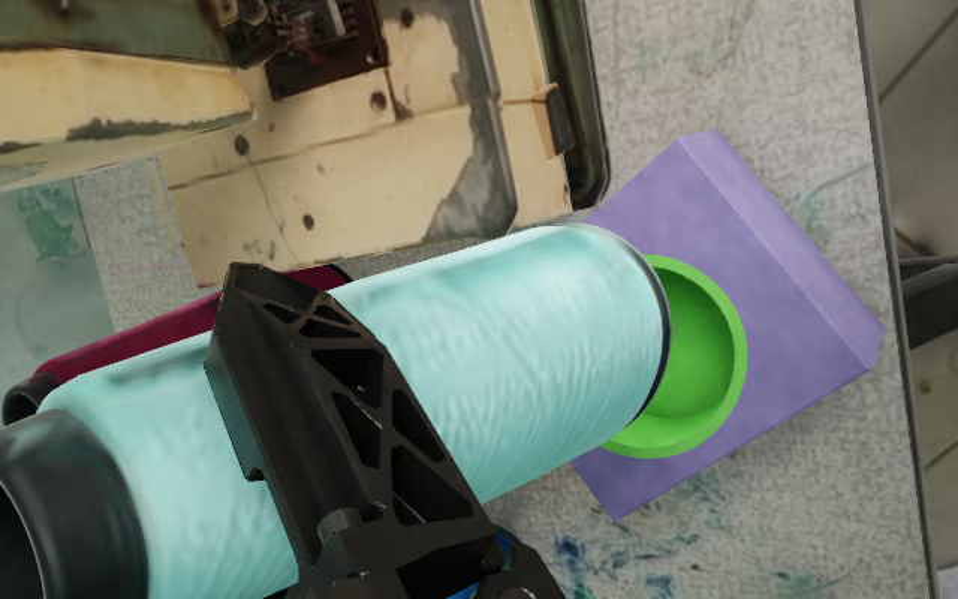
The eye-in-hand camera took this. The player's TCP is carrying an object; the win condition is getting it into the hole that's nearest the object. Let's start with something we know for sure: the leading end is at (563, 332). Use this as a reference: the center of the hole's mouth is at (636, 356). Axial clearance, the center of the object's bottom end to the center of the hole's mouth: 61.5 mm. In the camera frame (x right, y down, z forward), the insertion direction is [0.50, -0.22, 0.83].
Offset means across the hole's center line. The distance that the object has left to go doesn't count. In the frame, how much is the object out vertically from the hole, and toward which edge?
25.4 mm, toward the top edge
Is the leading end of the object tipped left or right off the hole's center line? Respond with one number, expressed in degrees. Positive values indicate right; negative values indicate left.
6
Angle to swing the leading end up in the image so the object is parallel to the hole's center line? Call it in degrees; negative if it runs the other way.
3
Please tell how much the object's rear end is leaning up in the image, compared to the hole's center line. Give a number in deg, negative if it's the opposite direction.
3
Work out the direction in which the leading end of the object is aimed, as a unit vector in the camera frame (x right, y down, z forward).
[0.59, -0.16, 0.79]
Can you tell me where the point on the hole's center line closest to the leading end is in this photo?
(569, 411)
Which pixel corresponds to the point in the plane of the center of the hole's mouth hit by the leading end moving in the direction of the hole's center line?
(632, 290)
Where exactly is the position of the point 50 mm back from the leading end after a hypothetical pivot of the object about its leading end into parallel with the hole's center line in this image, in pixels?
(481, 383)
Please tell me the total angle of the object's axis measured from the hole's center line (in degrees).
7 deg
